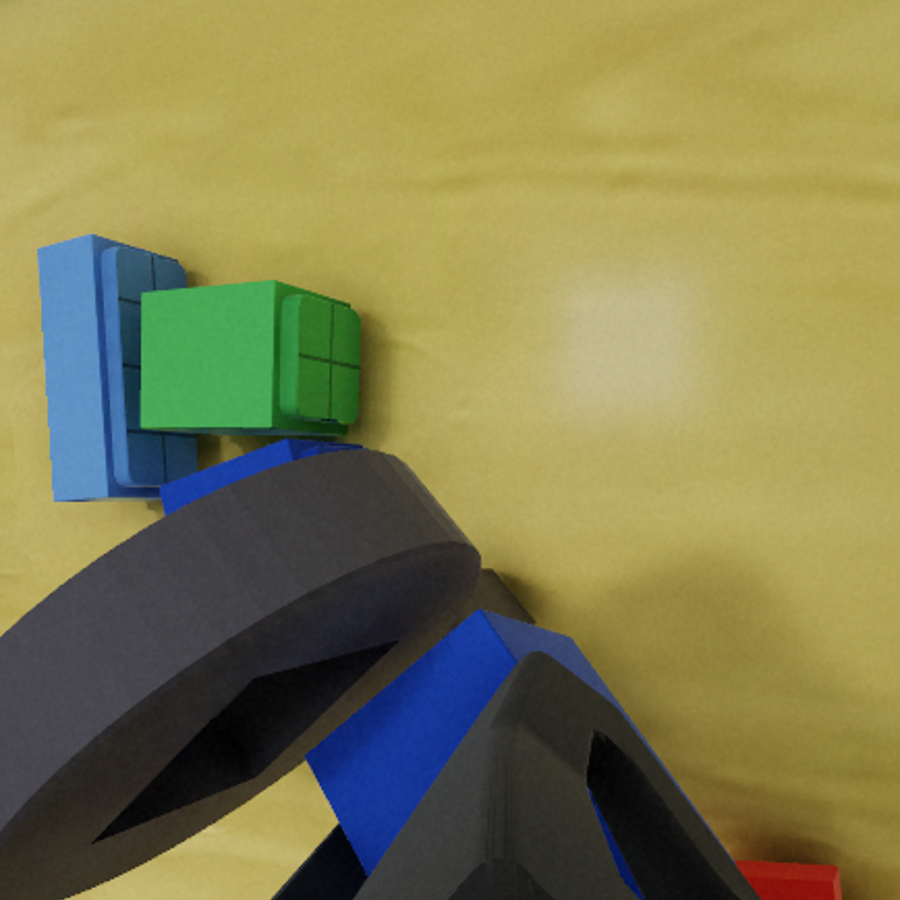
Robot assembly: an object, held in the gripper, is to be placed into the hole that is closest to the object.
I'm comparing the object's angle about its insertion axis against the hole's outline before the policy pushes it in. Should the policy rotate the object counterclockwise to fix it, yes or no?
Yes.

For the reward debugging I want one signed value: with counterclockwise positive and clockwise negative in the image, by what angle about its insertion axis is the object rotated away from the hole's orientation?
-7.4°

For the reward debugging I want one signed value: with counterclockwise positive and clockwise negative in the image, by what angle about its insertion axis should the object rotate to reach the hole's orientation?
7.4°

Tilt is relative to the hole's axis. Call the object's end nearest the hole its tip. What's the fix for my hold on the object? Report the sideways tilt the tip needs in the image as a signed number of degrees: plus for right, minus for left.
-5.8°

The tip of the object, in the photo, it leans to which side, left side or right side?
right

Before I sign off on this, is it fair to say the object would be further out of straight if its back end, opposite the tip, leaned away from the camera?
No

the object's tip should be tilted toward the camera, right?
yes

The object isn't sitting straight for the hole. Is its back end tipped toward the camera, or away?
Toward

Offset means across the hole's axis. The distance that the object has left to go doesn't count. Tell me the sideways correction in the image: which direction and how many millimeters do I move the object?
Left, 25.4 mm
